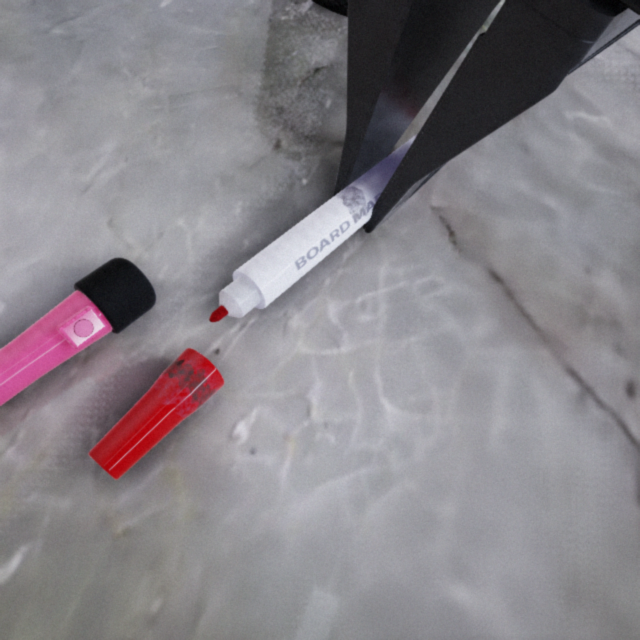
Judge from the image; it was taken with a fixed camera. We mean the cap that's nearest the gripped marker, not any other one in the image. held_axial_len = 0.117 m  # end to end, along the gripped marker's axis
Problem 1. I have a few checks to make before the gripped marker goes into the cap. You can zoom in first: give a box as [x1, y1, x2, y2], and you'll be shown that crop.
[90, 220, 280, 410]
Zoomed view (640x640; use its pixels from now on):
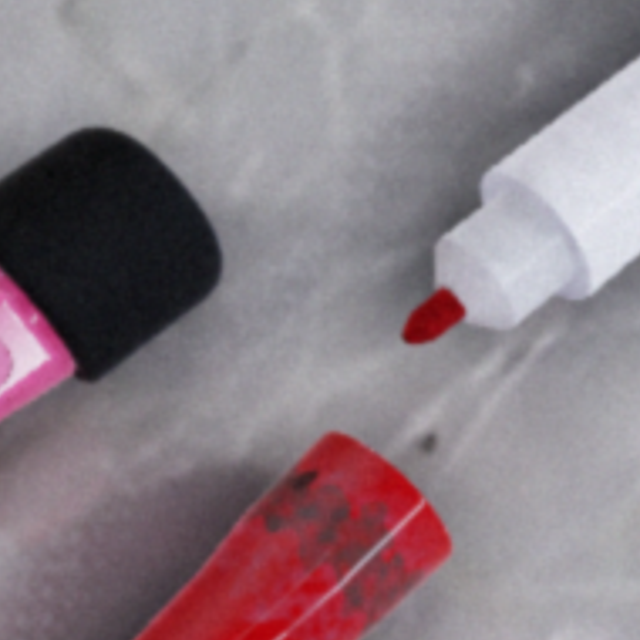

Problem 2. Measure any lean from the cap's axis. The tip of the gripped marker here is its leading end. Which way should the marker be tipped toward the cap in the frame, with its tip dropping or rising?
dropping

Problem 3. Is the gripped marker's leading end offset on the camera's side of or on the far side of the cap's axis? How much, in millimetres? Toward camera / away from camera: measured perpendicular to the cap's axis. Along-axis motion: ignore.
far side, 0.8 mm

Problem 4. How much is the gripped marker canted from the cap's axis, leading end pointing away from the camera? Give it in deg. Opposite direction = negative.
2

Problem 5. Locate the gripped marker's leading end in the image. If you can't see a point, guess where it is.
[403, 342]

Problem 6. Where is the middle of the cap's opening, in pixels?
[389, 494]

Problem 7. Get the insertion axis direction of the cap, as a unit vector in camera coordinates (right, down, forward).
[-0.59, 0.64, -0.48]

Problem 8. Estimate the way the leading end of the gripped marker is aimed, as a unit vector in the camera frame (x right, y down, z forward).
[-0.65, 0.60, -0.46]

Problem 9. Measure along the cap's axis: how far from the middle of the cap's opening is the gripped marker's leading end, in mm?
10.0 mm

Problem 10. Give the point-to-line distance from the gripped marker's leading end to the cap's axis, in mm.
8.2 mm
